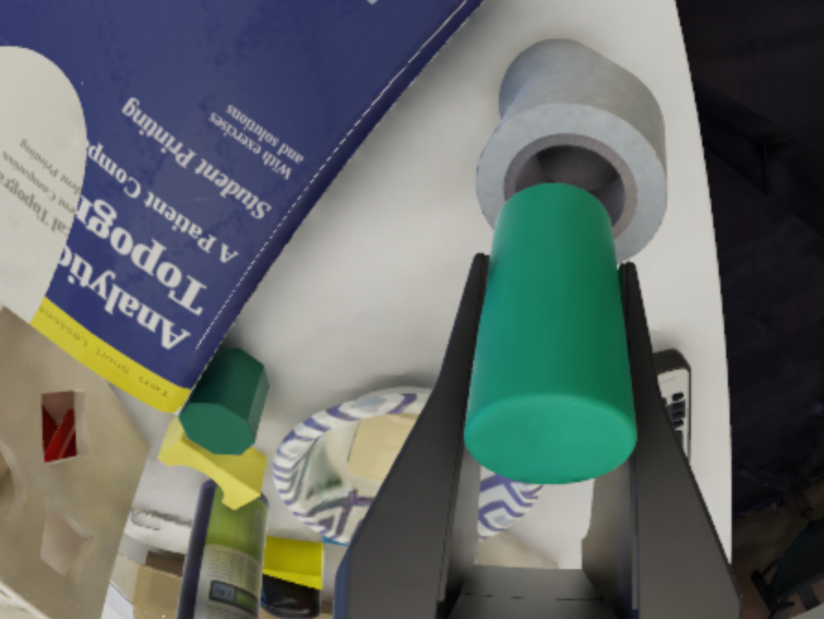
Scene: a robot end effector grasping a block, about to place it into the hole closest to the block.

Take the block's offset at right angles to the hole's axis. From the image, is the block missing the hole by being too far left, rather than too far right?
Yes

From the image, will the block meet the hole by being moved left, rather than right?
No

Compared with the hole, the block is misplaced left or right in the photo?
Left

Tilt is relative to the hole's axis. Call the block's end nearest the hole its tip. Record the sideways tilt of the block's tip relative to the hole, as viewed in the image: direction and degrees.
Left, 9°
